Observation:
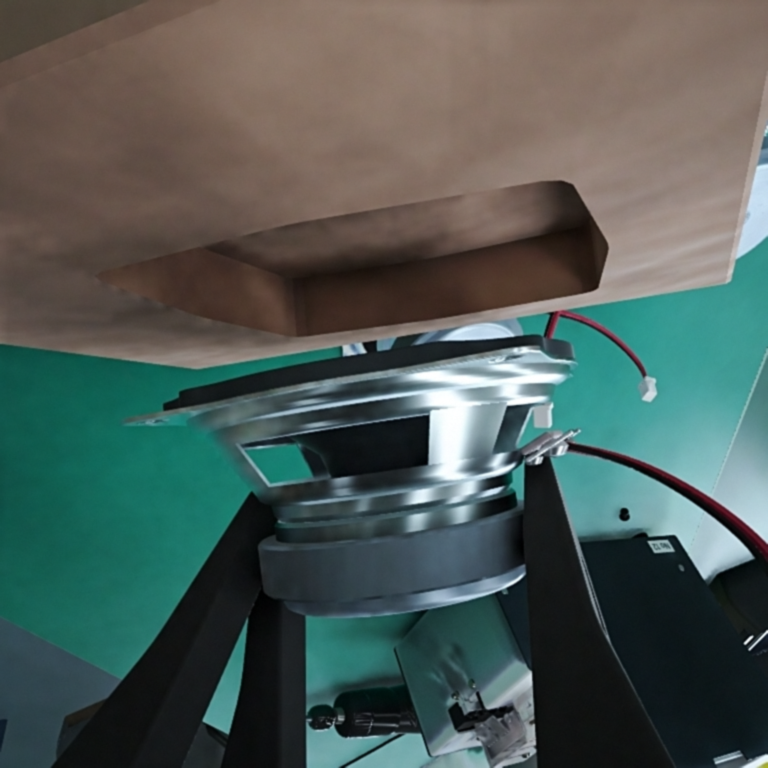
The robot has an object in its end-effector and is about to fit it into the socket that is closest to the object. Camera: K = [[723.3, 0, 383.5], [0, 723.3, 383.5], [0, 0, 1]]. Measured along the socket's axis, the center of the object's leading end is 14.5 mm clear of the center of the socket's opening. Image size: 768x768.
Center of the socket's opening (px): (385, 284)
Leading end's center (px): (376, 378)
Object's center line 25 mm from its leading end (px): (397, 524)
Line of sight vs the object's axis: 84 degrees
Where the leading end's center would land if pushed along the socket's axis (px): (369, 296)
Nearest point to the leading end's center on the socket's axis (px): (393, 371)
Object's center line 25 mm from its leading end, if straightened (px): (389, 525)
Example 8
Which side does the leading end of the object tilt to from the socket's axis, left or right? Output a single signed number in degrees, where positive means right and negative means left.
-3
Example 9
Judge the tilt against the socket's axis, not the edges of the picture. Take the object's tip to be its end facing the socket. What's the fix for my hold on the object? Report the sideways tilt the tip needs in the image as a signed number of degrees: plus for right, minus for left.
3°
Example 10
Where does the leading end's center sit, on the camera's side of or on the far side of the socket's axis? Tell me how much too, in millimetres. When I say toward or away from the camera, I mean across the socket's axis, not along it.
7.2 mm to the far side
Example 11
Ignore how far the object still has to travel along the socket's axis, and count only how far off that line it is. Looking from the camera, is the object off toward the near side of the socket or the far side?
Far side
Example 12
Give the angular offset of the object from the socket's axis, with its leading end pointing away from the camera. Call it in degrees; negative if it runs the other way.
-1
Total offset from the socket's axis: 7.8 mm
